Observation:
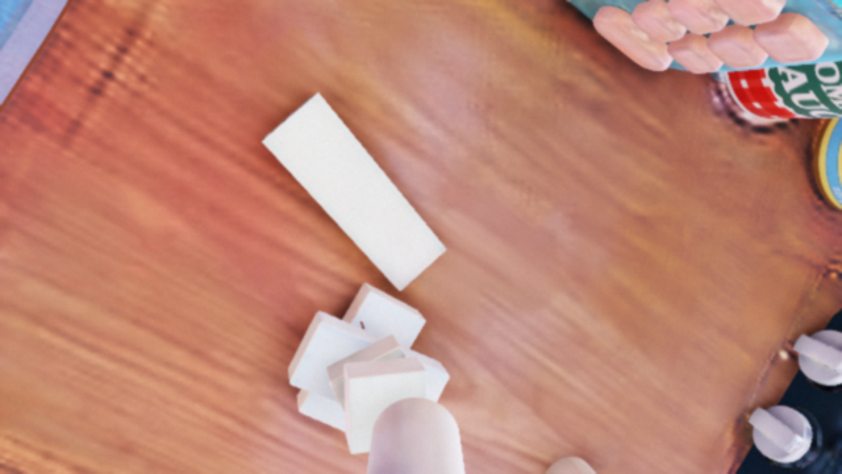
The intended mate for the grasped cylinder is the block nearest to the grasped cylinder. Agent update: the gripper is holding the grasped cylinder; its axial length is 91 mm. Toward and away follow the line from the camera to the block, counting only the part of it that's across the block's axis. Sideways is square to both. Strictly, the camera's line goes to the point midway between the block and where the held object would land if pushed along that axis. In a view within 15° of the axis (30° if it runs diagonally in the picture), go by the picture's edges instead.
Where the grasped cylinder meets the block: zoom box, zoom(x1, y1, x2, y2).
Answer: zoom(260, 254, 480, 474)
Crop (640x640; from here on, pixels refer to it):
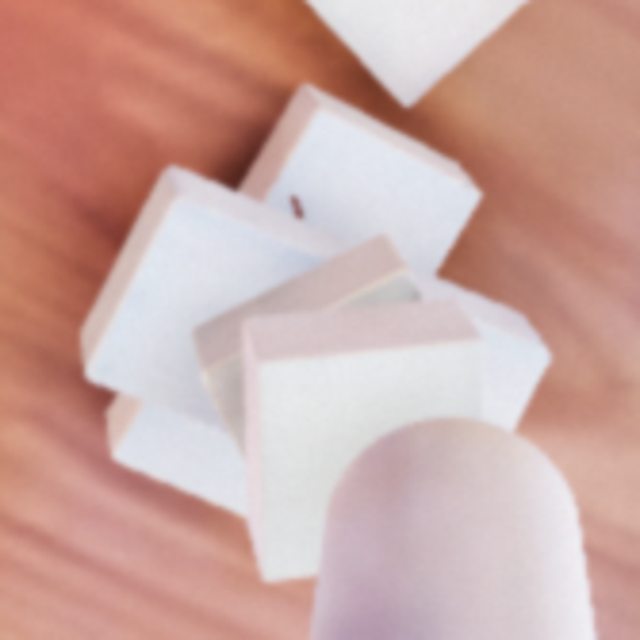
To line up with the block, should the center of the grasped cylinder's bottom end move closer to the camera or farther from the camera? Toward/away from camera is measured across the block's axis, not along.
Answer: closer
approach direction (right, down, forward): [-0.25, -0.19, 0.95]
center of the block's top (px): [375, 461]
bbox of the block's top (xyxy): [257, 338, 488, 585]
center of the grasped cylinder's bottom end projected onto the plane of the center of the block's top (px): [422, 470]
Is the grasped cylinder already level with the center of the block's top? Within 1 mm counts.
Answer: no
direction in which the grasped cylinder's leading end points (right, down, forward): [0.00, -0.21, 0.98]
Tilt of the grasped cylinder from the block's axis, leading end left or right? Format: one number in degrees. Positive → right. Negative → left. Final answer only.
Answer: 14.0
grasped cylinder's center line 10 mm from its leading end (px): [450, 578]
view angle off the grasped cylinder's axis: 30.3°
